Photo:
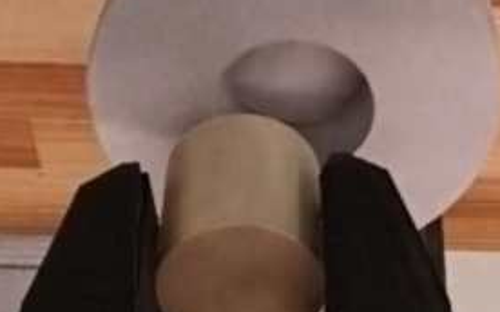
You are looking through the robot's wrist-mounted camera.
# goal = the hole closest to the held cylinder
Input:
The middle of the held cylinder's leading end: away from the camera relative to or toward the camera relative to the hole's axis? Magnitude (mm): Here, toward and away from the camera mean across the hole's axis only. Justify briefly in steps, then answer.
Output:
Leading end at (242, 175), hole at (292, 110)
Gap along the axis ≈ 11.6 mm
Pushed straight in, it lands at (247, 137)
Its miss has a component of 31.6 px away from the camera
Scale that way ≈ 4.4 px/mm
Offset = 31.6 / 4.4 = 7.2 mm
So: Away, 7.2 mm
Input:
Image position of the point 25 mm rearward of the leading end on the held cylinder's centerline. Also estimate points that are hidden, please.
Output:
(241, 270)
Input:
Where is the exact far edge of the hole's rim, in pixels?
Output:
(285, 174)
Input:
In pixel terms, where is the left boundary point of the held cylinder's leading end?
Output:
(166, 171)
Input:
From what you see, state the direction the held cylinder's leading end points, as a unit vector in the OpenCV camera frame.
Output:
[0.00, -0.67, 0.74]
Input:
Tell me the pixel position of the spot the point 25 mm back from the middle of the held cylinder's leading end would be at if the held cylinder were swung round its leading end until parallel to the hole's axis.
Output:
(231, 271)
